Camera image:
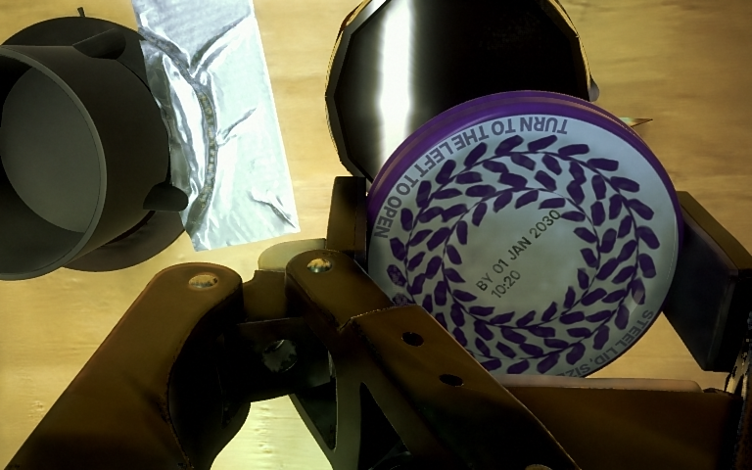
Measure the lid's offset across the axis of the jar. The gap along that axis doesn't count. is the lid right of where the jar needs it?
yes
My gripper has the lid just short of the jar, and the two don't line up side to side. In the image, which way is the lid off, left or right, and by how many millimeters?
Right, 13 mm
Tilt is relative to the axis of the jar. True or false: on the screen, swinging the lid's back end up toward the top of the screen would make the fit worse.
False
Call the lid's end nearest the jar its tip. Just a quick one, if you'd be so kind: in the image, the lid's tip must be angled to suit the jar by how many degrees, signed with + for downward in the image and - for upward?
+14°
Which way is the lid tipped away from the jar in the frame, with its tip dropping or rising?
rising
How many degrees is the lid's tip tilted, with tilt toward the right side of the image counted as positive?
-6°
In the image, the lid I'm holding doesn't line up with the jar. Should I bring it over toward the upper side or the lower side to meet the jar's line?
upper
